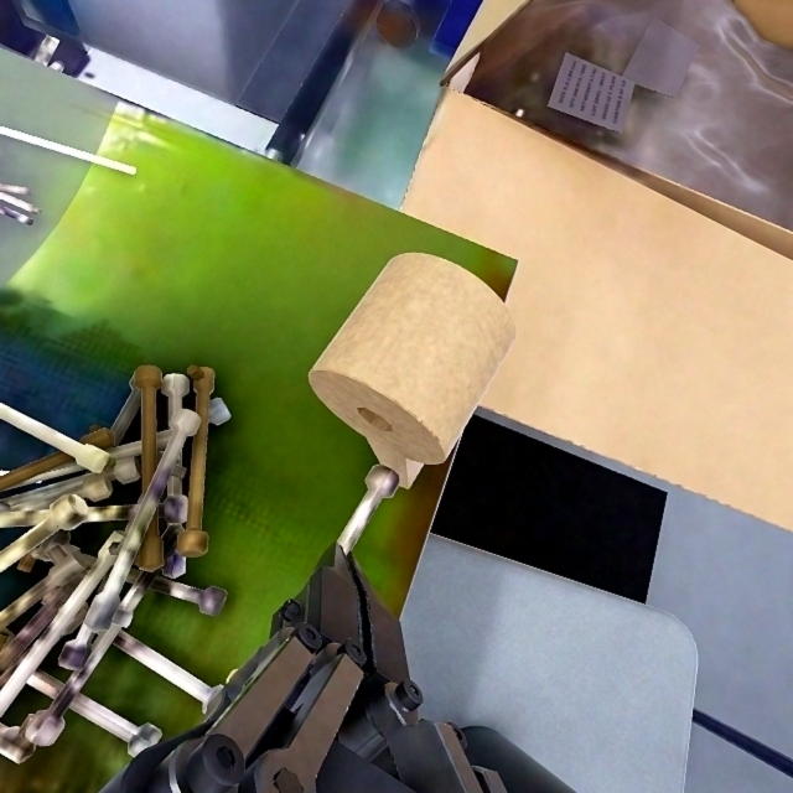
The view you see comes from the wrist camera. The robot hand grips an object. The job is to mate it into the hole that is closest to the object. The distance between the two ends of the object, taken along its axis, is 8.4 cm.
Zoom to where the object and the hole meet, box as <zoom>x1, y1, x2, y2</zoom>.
<zoom>340, 390, 530, 580</zoom>
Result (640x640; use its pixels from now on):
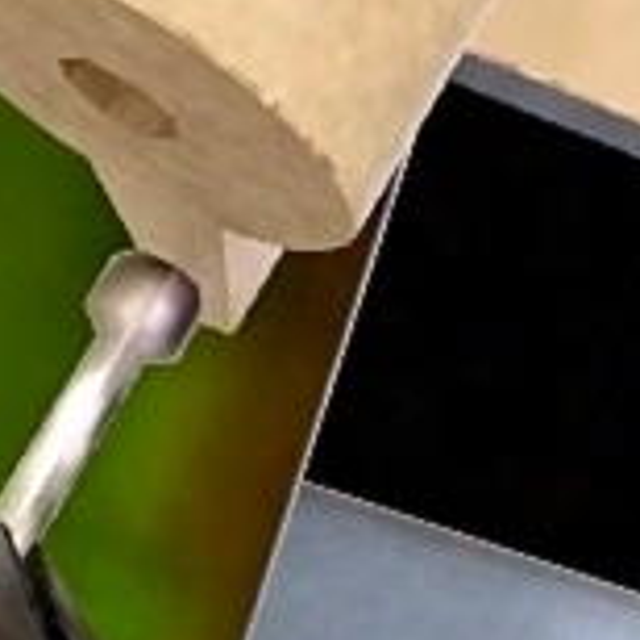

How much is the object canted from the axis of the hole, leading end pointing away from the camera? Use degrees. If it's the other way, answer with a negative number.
+4

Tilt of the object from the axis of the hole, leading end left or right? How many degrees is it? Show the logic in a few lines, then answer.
Leading end at (164, 274)
20 mm back along its center line: (64, 443)
If it were straight, that would be at (61, 443)
The difference has a component of 2.4 px right
At about 10.11 px/mm, that's 2.4 / 10.11 = 0.2 mm
Its back end leans asin(0.2 / 20) = 1° that way, so its leading end points left
=> Left, 1 deg

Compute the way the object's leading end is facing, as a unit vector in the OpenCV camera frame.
[0.49, -0.78, 0.40]

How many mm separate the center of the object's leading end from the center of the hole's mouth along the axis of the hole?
11.9 mm

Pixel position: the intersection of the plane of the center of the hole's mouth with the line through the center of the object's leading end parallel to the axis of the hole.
(223, 179)
